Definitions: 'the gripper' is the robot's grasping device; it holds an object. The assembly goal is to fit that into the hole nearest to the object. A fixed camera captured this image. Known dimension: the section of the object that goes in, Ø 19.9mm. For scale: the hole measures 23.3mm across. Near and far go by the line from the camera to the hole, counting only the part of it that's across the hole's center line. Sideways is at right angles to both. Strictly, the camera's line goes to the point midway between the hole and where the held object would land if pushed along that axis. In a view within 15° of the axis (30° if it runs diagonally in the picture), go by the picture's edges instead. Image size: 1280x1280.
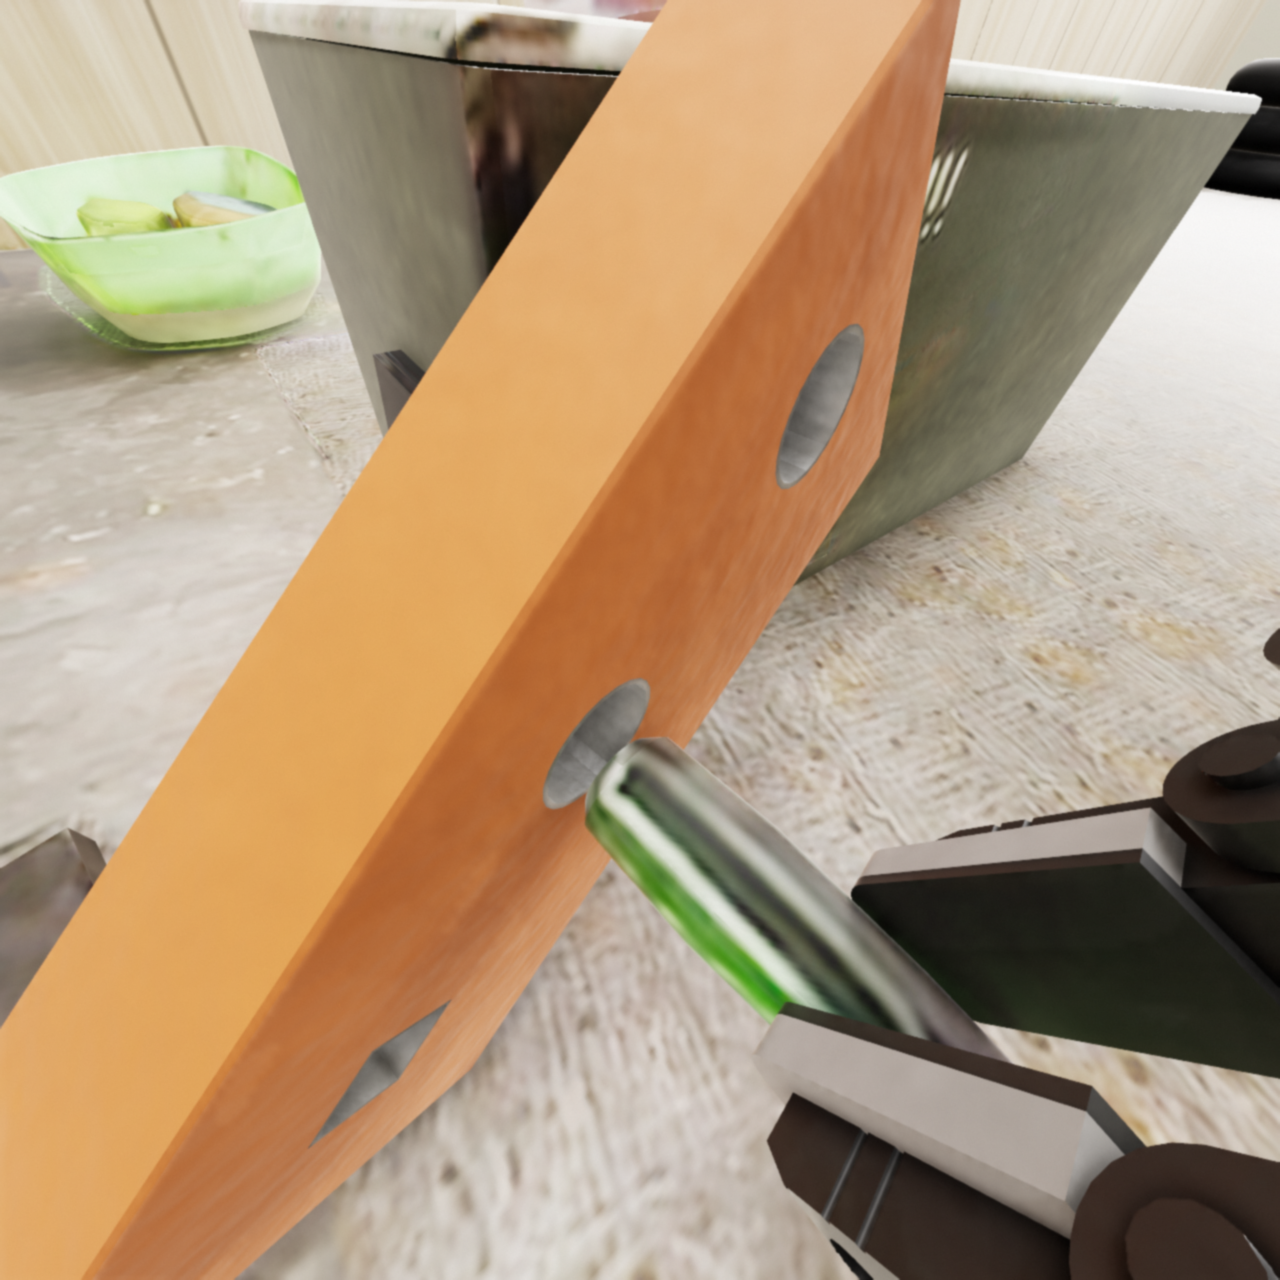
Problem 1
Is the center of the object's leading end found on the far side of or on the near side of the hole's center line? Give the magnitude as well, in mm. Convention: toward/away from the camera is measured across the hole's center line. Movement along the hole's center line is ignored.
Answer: Far side, 3.6 mm
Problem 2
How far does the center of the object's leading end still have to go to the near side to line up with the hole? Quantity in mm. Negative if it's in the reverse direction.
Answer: 3.6
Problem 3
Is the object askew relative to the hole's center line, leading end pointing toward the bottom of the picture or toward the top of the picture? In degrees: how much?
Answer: Up, 4 deg
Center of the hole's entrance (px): (600, 744)
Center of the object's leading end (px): (616, 771)
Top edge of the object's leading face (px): (650, 733)
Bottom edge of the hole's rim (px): (553, 803)
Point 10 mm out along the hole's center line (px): (647, 781)
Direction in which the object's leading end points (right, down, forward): [-0.72, -0.57, 0.40]
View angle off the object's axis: 74 deg
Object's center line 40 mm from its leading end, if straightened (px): (836, 951)
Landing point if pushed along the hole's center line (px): (599, 757)
